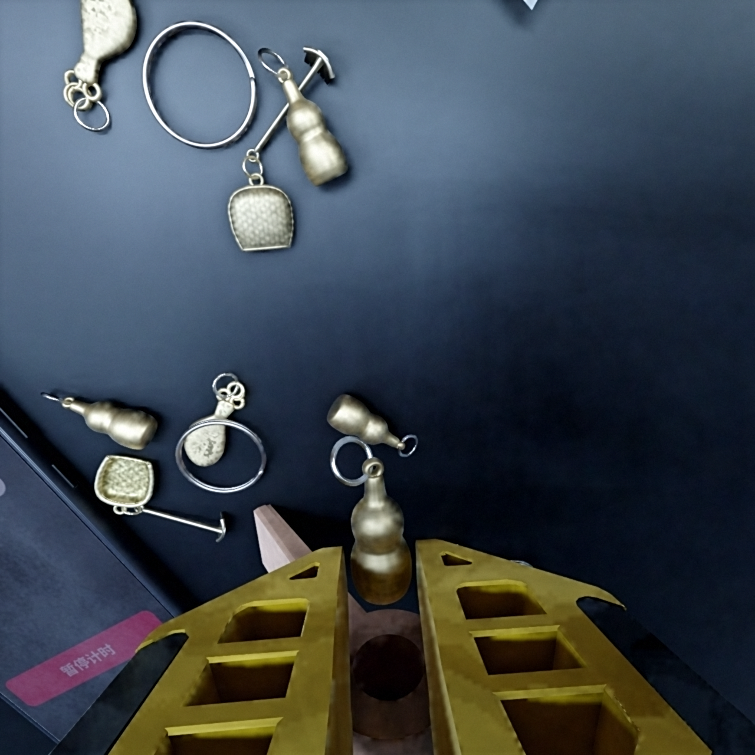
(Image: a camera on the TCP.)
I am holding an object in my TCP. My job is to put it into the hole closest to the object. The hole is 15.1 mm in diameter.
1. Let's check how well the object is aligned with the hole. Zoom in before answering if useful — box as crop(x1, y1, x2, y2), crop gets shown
crop(210, 295, 670, 755)
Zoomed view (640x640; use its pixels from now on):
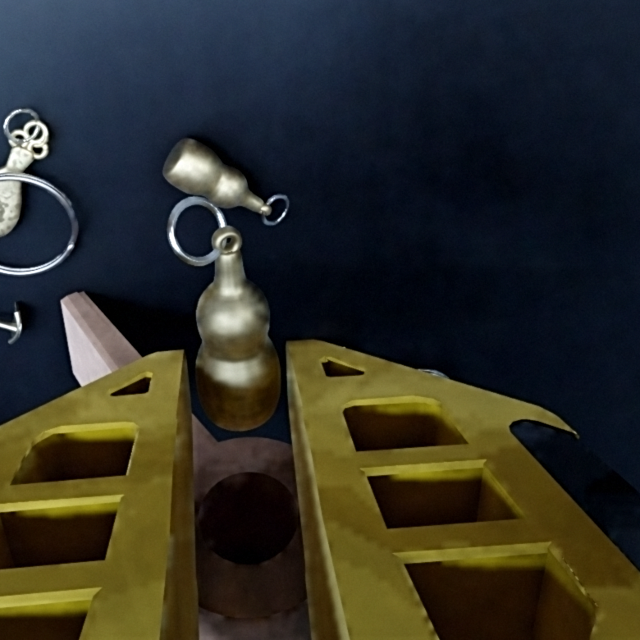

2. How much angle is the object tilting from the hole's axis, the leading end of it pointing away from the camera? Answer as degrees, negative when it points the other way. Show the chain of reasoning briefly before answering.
If it were straight, the object would be seen about 47° from end-on
It's seen about 48° from end-on
Its rear end leans 48 - 47 = 1° away from the camera, so its leading end points toward the camera
Answer: -1

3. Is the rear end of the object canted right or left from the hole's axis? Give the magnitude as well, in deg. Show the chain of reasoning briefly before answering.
Leading end at (240, 405)
30 mm back along its center line: (223, 207)
If it were straight, that would be at (226, 208)
The difference has a component of 2.4 px left
At about 8.19 px/mm, that's 2.4 / 8.19 = 0.3 mm
Its rear end leans asin(0.3 / 30) = 1° that way, so its leading end points right
Answer: 1° left

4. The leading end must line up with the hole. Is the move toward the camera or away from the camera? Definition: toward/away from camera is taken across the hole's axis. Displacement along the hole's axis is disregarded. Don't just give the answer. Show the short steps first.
Leading end at (240, 405), hole at (248, 514)
Gap along the axis ≈ 23.1 mm
Pushed straight in, it lands at (249, 530)
Its miss has a component of 16.0 px toward the camera
Scale that way ≈ 6.17 px/mm
Offset = 16.0 / 6.17 = 2.6 mm
Answer: Away

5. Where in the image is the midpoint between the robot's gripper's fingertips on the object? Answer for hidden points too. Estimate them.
(237, 367)

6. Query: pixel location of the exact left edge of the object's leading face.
(202, 409)

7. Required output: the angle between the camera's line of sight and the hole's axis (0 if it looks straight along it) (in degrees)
39

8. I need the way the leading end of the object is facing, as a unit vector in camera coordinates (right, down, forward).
[0.07, 0.95, 0.30]

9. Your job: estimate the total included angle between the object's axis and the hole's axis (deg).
1
